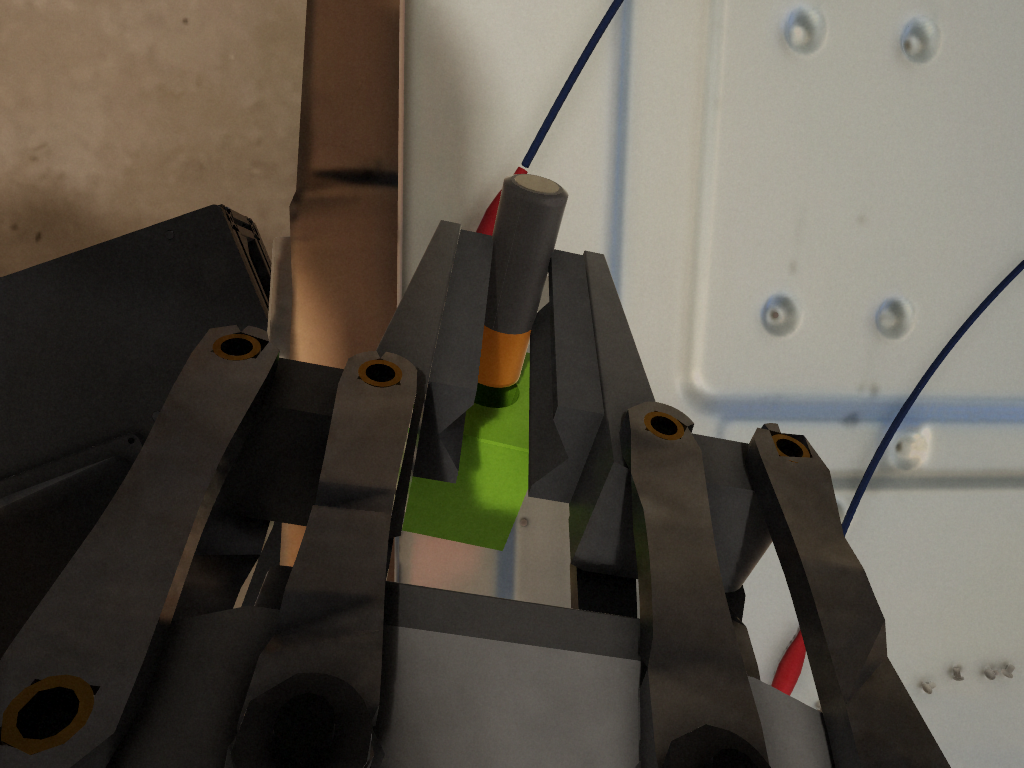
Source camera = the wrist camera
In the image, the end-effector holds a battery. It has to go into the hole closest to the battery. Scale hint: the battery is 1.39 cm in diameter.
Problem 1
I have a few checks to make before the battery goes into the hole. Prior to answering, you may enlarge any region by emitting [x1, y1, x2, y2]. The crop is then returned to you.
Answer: [340, 220, 600, 480]
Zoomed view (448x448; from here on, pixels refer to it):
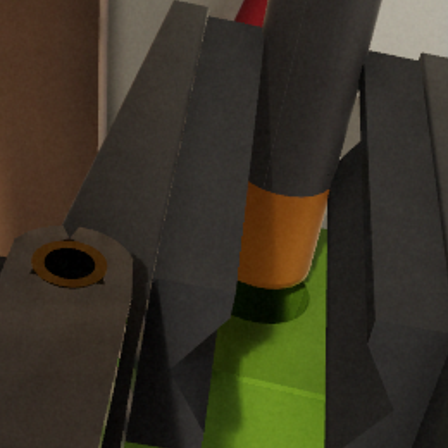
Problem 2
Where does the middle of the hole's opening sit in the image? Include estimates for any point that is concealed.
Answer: (254, 286)
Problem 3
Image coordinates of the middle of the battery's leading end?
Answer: (260, 269)
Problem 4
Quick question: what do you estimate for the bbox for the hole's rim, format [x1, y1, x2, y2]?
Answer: [197, 251, 309, 324]
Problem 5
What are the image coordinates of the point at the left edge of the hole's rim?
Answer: (198, 268)
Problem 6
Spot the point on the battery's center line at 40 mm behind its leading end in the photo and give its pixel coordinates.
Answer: (320, 16)
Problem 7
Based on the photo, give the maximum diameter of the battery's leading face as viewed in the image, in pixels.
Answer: 84 px
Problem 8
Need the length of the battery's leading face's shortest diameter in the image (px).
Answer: 48 px
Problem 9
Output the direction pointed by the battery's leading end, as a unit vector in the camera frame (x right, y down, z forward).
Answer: [-0.21, 0.79, 0.57]
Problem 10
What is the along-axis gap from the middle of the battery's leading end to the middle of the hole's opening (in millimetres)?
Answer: 1.7 mm
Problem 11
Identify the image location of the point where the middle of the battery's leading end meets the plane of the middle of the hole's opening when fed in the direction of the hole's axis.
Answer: (257, 278)
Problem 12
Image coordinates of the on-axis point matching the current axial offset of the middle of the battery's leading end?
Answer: (256, 277)
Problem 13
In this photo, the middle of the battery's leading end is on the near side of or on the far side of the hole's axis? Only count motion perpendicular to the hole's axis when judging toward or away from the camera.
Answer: far side
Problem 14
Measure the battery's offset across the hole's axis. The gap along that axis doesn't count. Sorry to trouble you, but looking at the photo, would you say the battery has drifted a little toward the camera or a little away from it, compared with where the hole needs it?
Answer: away
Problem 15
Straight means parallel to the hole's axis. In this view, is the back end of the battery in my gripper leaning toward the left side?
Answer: Yes
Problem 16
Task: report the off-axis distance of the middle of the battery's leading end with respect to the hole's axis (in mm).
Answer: 2.2 mm
